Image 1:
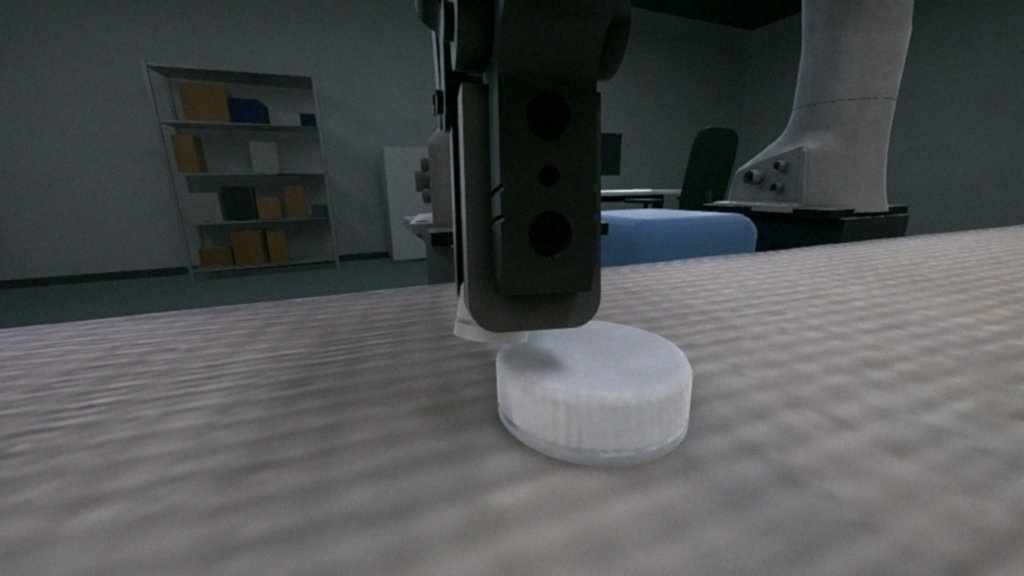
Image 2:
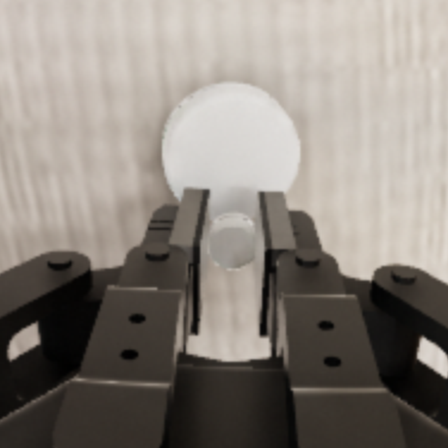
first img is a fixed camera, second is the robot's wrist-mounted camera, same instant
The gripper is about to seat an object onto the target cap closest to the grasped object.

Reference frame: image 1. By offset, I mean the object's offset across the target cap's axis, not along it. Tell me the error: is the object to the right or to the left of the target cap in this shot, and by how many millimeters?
To the left, 19.6 millimeters

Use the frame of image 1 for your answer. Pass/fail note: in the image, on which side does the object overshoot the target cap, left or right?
Left

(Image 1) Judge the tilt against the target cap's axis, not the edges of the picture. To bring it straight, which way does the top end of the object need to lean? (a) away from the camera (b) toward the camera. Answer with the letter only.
b

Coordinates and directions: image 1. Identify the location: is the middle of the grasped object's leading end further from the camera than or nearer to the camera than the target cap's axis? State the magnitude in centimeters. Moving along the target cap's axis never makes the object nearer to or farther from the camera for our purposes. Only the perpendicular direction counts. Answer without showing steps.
0.58 cm nearer

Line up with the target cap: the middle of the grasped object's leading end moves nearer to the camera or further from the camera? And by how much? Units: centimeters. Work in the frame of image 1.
0.58 cm further
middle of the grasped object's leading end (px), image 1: (490, 336)
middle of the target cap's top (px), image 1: (590, 348)
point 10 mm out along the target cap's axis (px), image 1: (592, 301)
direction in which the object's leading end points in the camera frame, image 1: [-0.11, 0.99, 0.04]
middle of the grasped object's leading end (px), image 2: (232, 236)
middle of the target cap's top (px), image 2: (234, 161)
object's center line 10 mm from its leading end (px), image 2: (232, 248)
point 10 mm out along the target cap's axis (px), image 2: (240, 174)
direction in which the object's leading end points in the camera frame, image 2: [-0.02, -0.17, 0.99]
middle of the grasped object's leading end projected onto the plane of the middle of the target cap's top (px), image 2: (230, 229)
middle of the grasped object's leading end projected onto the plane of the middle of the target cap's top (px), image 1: (491, 359)

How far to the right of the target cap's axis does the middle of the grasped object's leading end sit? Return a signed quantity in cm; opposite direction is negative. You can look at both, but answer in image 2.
-0.79

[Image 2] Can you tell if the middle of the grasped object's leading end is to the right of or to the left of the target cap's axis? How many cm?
0.79 cm left
